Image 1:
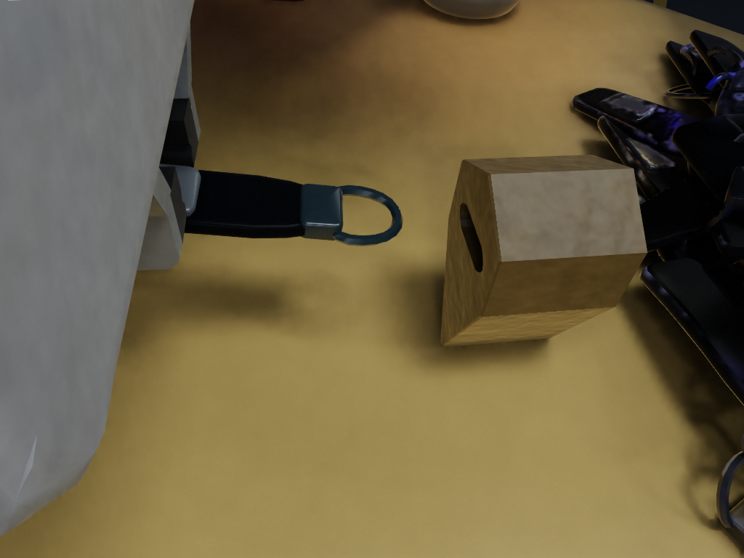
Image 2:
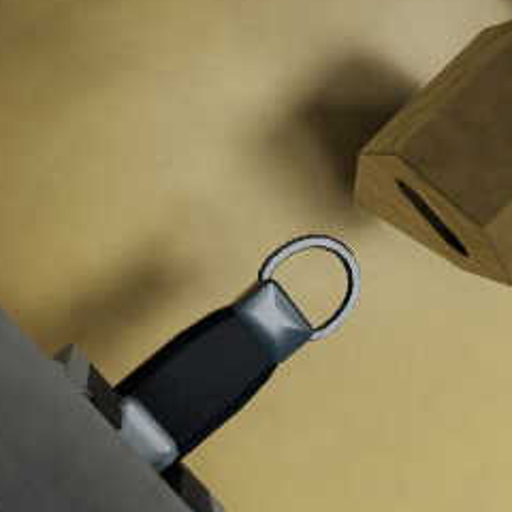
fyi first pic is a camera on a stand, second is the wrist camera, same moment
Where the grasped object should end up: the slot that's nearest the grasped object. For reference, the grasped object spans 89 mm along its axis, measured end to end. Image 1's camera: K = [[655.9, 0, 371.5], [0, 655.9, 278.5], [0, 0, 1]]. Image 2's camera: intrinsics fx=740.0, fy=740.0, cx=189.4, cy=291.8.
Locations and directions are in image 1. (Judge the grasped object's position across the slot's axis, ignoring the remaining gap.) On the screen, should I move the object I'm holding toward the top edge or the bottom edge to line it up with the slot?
bottom
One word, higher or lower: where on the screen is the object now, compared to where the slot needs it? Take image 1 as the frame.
higher
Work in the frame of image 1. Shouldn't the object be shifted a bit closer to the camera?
Yes
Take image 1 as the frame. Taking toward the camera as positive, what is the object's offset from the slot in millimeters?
-4.4 mm
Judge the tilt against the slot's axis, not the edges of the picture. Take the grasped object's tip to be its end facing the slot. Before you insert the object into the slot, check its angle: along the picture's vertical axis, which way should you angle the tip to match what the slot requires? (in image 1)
Up
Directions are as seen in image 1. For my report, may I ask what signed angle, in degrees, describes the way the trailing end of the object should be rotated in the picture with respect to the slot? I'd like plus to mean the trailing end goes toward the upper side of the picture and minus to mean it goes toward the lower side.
-7.7°
